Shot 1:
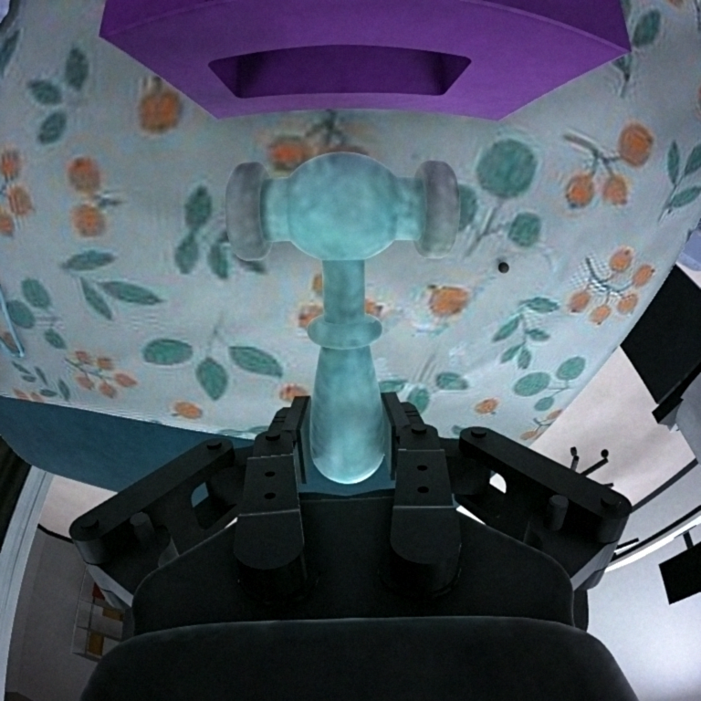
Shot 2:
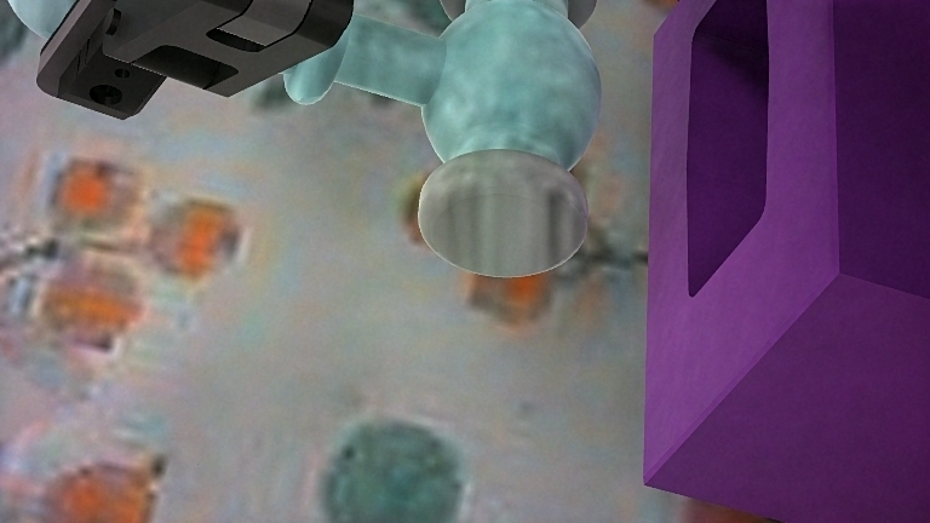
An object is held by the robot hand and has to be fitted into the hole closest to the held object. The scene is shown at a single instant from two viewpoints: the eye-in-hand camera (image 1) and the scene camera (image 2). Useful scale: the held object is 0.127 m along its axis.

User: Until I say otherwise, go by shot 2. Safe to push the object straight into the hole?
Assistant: No. Move the object 8.8 mm up in the image and 9.6 mm closer to the camera. Then push it straight in.
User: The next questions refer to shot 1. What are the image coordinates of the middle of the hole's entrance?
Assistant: (339, 72)
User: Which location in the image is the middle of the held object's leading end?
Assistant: (341, 153)
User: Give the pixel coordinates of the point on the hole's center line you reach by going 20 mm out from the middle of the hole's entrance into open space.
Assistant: (340, 130)
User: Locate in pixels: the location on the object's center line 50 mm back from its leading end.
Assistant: (343, 298)
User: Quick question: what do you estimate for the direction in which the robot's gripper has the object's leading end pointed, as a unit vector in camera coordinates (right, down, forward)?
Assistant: [-0.01, -0.94, -0.34]
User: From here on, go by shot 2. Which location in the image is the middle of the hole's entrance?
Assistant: (726, 117)
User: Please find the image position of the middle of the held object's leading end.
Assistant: (593, 121)
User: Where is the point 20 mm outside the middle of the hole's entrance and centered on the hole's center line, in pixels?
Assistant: (639, 91)
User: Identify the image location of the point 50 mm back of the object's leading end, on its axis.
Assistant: (369, 54)
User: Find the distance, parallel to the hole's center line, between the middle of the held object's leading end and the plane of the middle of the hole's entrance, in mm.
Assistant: 24.6 mm
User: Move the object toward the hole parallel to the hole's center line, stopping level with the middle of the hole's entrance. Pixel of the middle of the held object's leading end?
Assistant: (699, 153)
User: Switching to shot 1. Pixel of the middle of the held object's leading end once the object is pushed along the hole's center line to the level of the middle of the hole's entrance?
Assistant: (341, 87)
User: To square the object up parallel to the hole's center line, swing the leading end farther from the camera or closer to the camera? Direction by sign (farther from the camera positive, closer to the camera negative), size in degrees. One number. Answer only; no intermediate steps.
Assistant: 0
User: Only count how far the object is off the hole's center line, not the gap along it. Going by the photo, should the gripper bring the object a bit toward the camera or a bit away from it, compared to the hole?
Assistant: A bit toward the camera, 13.0 mm.
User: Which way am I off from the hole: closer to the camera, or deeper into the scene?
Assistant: Deeper into the scene.
